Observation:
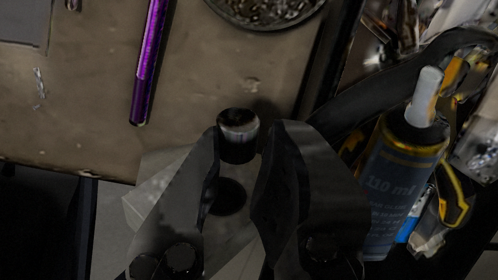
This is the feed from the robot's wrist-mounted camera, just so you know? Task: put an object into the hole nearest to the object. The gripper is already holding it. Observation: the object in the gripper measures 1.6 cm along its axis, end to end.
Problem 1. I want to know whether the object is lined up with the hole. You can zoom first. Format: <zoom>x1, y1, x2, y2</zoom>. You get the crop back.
<zoom>130, 70, 330, 270</zoom>
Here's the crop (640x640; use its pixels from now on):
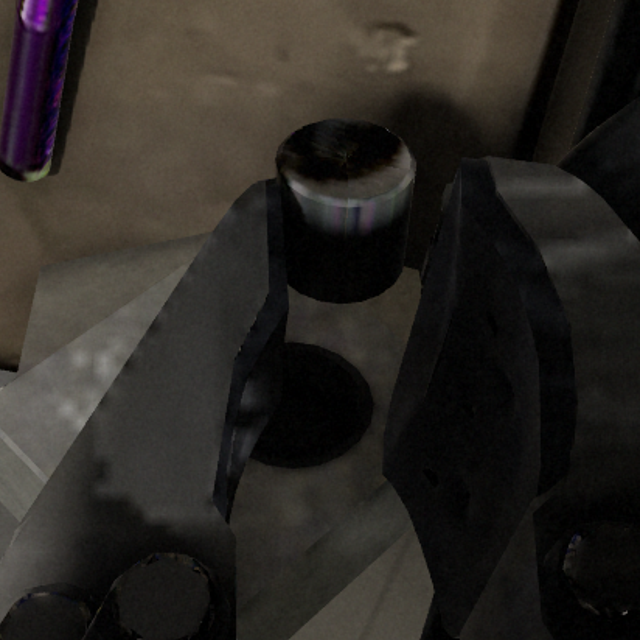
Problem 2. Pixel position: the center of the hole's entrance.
(292, 402)
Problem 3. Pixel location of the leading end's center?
(338, 260)
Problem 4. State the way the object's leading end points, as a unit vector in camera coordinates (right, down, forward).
[-0.09, 0.69, 0.72]
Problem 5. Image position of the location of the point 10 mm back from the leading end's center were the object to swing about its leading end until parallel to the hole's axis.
(345, 200)
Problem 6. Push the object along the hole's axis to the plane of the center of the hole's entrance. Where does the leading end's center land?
(320, 425)
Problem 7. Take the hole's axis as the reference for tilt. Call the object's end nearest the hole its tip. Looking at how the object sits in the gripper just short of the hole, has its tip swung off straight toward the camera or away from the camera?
Its tip has swung 2° toward the camera.
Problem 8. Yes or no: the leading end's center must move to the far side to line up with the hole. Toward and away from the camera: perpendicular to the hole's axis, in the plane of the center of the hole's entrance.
Yes
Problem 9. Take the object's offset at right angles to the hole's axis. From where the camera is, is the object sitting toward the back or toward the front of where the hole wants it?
front
